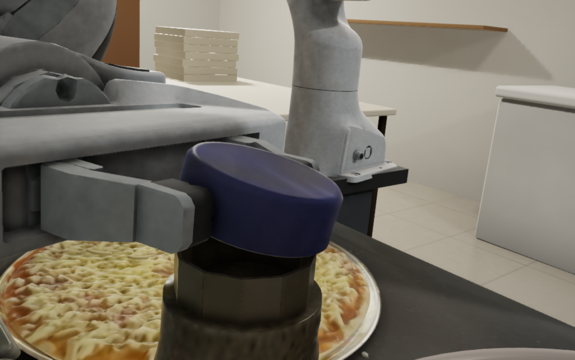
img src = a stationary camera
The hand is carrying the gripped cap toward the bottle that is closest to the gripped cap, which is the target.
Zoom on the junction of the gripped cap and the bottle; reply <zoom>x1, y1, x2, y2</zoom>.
<zoom>110, 90, 380, 360</zoom>
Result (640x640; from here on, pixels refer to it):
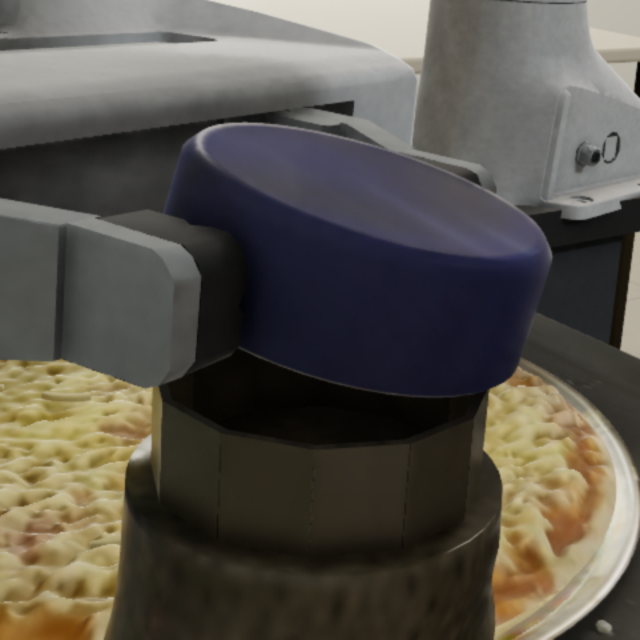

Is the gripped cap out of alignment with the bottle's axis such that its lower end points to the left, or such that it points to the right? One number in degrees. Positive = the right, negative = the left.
-13

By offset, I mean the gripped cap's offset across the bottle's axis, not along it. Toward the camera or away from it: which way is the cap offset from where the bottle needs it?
Away

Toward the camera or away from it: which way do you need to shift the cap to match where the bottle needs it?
Toward

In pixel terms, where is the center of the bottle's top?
x=323, y=374

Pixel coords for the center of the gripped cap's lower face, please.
x=336, y=308

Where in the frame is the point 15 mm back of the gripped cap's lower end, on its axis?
x=364, y=216

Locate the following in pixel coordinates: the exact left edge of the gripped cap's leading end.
x=150, y=258

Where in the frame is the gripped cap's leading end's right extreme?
x=515, y=357

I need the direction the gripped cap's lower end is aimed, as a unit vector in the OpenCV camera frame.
[-0.29, 0.92, 0.25]

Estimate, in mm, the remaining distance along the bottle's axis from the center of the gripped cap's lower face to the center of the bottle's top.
10.0 mm
